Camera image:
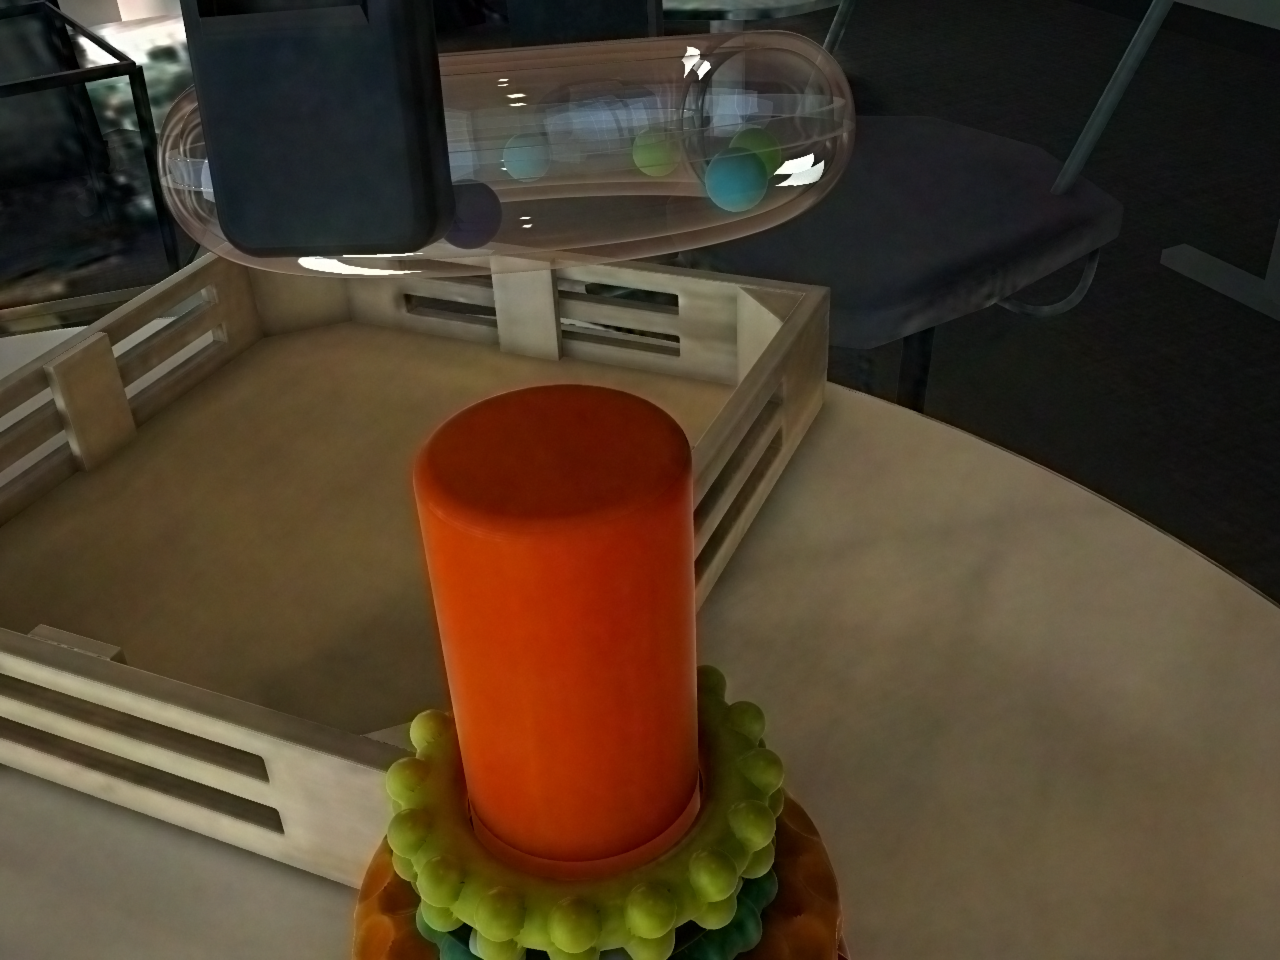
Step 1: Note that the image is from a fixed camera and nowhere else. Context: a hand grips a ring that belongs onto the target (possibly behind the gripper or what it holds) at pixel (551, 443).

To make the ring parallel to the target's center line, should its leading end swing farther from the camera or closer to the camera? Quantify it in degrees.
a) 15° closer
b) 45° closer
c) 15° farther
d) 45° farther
c
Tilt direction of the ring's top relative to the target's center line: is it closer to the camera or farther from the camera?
Farther
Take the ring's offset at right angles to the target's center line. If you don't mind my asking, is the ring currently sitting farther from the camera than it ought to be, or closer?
closer
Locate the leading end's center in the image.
[522, 229]
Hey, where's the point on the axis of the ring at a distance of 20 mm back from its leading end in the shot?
[505, 63]
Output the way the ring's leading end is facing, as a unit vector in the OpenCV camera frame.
[0.07, 0.94, 0.32]
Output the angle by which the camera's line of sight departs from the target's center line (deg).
58°
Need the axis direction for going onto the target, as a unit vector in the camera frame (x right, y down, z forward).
[0.05, 0.83, 0.55]
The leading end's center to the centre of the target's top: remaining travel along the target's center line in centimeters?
3.35 cm
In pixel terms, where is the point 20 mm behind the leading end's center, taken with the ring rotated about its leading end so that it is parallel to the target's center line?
[506, 70]
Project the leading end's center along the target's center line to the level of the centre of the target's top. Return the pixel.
[544, 452]
